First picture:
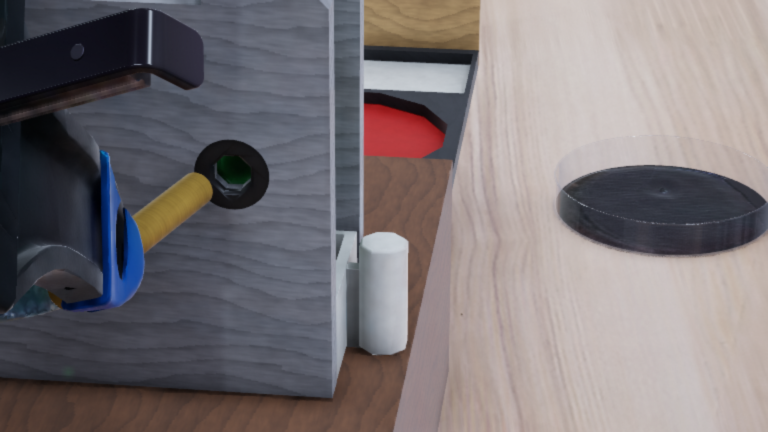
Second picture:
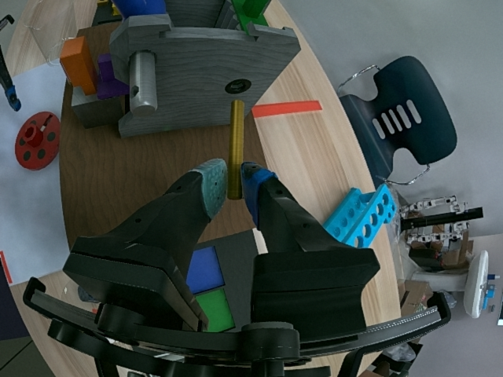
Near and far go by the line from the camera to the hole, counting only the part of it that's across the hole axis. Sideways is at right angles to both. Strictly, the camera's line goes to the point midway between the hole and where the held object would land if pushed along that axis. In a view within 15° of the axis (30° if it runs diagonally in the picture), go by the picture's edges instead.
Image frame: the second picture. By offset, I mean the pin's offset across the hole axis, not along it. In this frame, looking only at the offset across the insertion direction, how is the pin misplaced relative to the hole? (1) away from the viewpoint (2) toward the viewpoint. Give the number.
2
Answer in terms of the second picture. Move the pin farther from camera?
Yes
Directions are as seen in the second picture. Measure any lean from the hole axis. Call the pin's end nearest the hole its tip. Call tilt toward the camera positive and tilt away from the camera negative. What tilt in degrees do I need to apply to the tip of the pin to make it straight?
+7.9°
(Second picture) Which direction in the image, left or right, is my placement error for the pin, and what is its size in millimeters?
Left, 2.9 mm
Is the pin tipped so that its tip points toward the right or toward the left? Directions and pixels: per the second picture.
Its tip points toward the right.
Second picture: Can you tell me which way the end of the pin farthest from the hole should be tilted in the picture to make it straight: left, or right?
Right
